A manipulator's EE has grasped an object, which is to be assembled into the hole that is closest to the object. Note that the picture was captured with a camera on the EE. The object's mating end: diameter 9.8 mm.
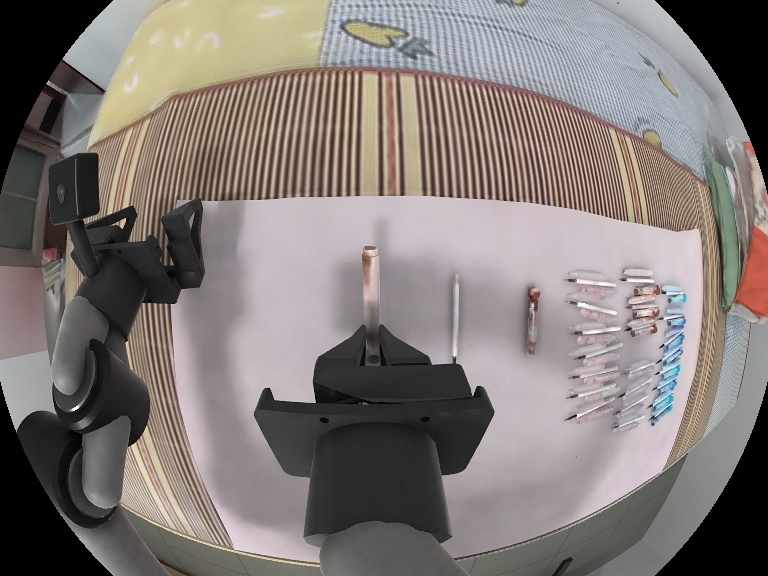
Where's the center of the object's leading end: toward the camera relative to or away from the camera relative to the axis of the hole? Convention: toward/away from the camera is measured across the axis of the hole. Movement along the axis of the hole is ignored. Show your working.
Leading end at (373, 353), hole at (373, 359)
Gap along the axis ≈ 3.5 mm
Pushed straight in, it lands at (373, 356)
Its miss has a component of 2.3 px away from the camera
Scale that way ≈ 0.82 px/mm
Offset = 2.3 / 0.82 = 2.8 mm
Final answer: Away
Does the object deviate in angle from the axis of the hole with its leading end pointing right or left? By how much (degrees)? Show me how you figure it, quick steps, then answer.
Leading end at (373, 353)
50 mm back along its center line: (371, 298)
If it were straight, that would be at (371, 296)
The difference has a component of 0.1 px right
At about 1.46 px/mm, that's 0.1 / 1.46 = 0.1 mm
Its rear end leans asin(0.1 / 50) = 0° that way
Final answer: 0 degrees
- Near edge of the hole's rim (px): (373, 363)
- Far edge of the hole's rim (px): (373, 354)
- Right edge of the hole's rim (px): (380, 358)
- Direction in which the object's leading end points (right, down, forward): [0.00, 0.89, 0.46]
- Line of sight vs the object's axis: 49 degrees
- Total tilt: 2 degrees
